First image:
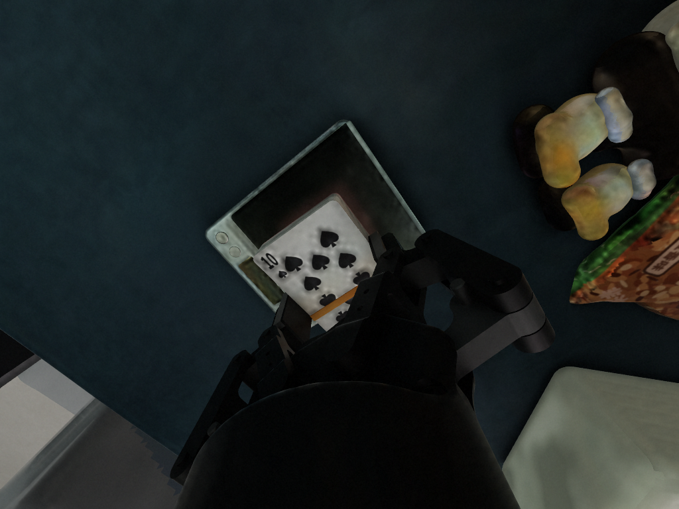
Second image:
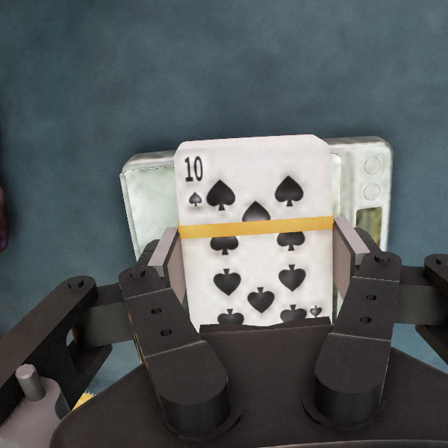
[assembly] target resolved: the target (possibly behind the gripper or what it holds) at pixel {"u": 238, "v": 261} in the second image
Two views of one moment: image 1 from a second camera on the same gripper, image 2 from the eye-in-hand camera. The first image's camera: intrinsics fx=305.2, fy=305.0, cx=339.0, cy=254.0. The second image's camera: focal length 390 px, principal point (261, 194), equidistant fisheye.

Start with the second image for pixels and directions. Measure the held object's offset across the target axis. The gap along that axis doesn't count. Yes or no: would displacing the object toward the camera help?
No
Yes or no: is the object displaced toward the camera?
Yes
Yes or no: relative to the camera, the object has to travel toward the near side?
No
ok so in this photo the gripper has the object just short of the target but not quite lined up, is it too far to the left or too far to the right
too far to the right
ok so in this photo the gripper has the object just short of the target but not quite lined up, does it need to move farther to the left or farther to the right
farther to the left
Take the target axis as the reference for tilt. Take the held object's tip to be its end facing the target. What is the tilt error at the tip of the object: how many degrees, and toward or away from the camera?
11° away from the camera
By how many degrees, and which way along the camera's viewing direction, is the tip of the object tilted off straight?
11° away from the camera
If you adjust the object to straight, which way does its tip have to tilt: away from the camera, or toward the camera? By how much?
Toward the camera, 11 degrees
